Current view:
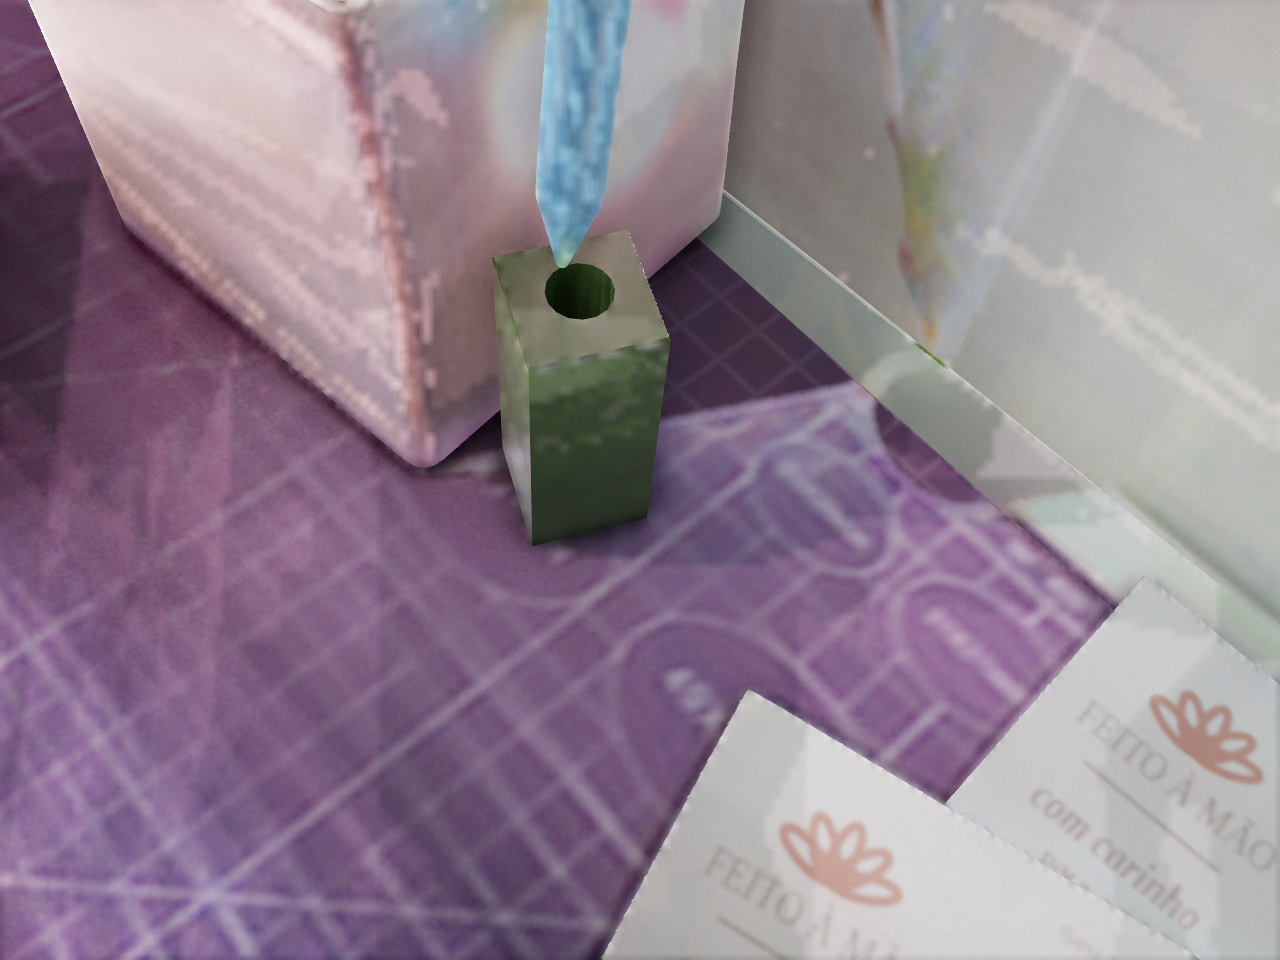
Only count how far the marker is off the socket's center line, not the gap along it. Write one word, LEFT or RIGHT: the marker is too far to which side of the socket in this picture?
LEFT
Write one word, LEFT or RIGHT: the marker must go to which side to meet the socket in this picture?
RIGHT
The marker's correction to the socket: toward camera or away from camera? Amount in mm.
Toward camera, 0.7 mm.
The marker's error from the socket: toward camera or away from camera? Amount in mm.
Away from camera, 0.7 mm.
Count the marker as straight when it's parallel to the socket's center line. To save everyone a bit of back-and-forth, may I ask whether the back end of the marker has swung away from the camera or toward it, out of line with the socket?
Toward
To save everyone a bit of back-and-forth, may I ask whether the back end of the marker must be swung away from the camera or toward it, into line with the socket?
Away
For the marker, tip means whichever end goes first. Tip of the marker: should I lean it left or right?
Right.
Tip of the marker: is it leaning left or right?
Left.
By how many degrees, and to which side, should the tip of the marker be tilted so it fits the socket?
3° to the right
